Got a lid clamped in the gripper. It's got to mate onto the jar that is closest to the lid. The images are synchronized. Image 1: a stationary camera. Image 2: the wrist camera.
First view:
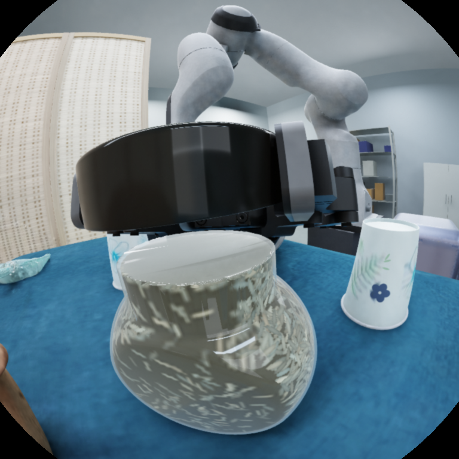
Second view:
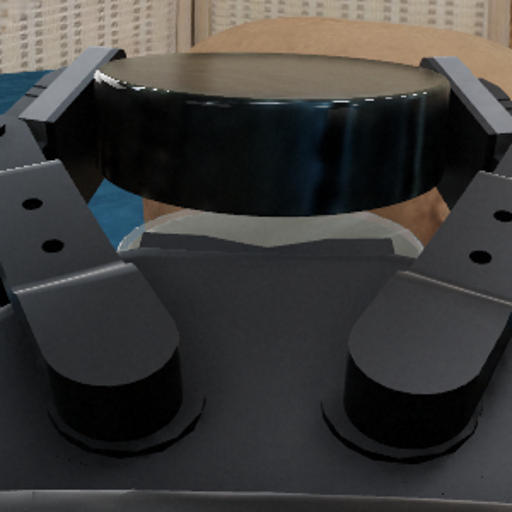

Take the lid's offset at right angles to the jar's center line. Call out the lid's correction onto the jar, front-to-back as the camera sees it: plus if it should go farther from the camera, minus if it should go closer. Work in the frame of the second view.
-4 mm
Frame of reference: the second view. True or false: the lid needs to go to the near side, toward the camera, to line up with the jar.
True
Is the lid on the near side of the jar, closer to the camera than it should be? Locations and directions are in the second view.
No
